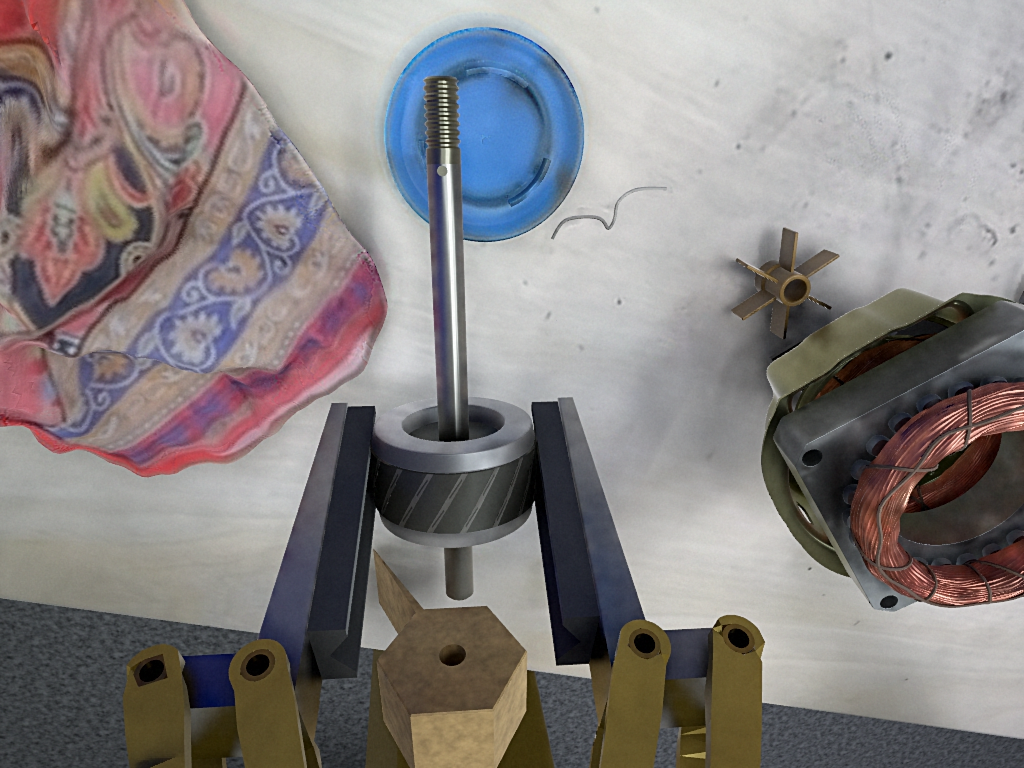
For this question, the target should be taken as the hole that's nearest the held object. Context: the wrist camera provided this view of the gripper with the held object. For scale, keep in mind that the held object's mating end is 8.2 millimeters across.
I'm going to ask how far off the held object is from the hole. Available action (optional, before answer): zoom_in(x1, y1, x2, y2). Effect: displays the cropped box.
zoom_in(290, 448, 610, 768)
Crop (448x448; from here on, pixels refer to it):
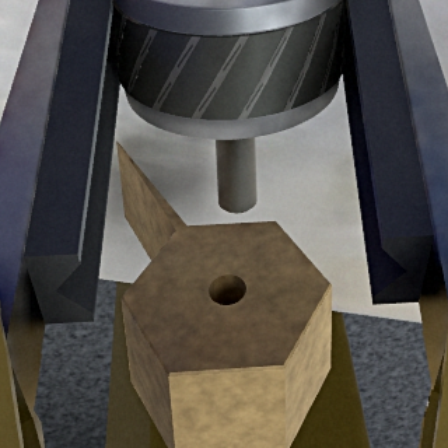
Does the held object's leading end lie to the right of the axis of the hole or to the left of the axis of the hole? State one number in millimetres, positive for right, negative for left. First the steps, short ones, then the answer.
Leading end at [237, 203], hole at [227, 289]
Gap along the axis ≈ 34.7 mm
Pushed straight in, it lands at [242, 320]
Its miss has a component of 13.6 px right
Scale that way ≈ 4.34 px/mm
Offset = 13.6 / 4.34 = 3.1 mm
So: 3.1
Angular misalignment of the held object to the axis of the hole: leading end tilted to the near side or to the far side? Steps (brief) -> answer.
Leading end at [237, 203]
30 mm back along its center line: [233, 76]
If it were straight, that would be at [233, 86]
The difference has a component of 11.8 px to the far side
At about 3.0 px/mm, that's 11.8 / 3.0 = 3.9 mm
Its tail end leans asin(3.9 / 30) = 7° that way, so its leading end points to the near side
So: near side
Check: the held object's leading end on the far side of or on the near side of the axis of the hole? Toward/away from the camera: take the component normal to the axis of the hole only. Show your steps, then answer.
Leading end at [237, 203], hole at [227, 289]
Gap along the axis ≈ 34.7 mm
Pushed straight in, it lands at [242, 320]
Its miss has a component of 31.7 px to the near side
Scale that way ≈ 3.54 px/mm
Offset = 31.7 / 3.54 = 9.0 mm
So: near side
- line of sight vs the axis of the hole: 42°
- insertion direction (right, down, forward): [0.00, 0.90, 0.43]
